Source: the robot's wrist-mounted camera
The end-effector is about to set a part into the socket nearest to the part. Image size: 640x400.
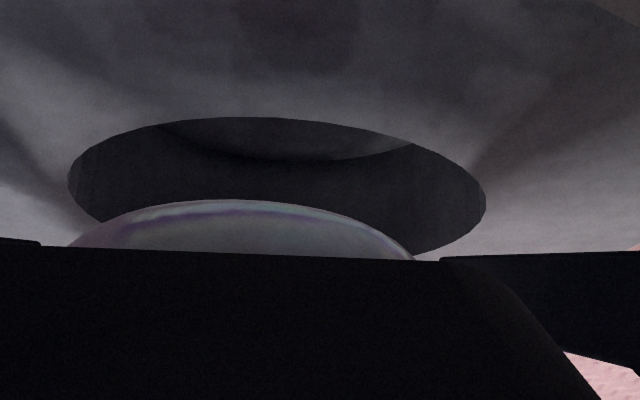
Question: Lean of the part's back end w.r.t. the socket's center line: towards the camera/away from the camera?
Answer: Towards
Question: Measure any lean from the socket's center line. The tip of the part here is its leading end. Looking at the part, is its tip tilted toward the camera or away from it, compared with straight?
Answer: away
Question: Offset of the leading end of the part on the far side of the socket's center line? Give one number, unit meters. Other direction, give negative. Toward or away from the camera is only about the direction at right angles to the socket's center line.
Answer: 0.0049
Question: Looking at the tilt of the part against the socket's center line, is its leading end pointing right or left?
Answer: Left
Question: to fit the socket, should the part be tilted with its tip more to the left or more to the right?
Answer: right
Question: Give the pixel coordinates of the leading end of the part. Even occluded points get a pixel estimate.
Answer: (245, 253)
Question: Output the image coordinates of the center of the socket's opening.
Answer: (278, 211)
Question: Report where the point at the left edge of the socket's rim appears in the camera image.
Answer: (71, 197)
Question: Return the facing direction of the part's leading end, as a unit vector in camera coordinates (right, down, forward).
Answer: [0.00, -0.92, 0.38]
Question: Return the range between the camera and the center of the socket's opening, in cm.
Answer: 12.6 cm
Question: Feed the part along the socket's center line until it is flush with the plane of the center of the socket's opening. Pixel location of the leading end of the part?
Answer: (248, 218)
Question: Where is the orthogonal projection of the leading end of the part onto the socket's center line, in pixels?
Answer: (276, 246)
